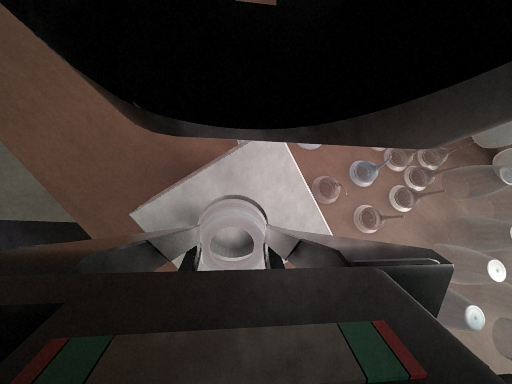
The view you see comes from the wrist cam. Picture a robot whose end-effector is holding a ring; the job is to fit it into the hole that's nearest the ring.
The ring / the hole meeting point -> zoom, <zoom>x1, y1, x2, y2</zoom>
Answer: <zoom>160, 170, 300, 310</zoom>
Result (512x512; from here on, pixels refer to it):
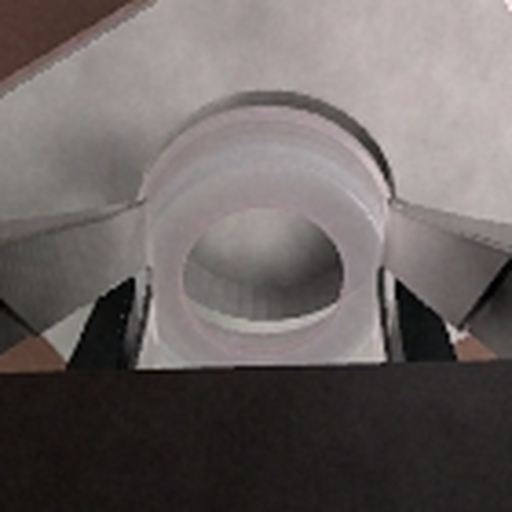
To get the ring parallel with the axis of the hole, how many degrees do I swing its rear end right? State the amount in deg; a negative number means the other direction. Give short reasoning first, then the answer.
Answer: Leading end at (266, 228)
10 mm back along its center line: (265, 256)
If it were straight, that would be at (264, 260)
The difference has a component of 0.6 px right
At about 6.32 px/mm, that's 0.6 / 6.32 = 0.1 mm
Its rear end leans asin(0.1 / 10) = 1° that way, so its leading end points left
Final answer: -1
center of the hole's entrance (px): (269, 212)
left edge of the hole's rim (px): (138, 205)
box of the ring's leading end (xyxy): [135, 105, 393, 341]
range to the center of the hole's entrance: 12.7 cm
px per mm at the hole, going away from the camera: 5.0
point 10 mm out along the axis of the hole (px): (267, 240)
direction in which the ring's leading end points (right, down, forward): [-0.10, -0.23, 0.97]
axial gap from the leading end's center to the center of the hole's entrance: 6.0 mm
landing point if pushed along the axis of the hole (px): (268, 212)
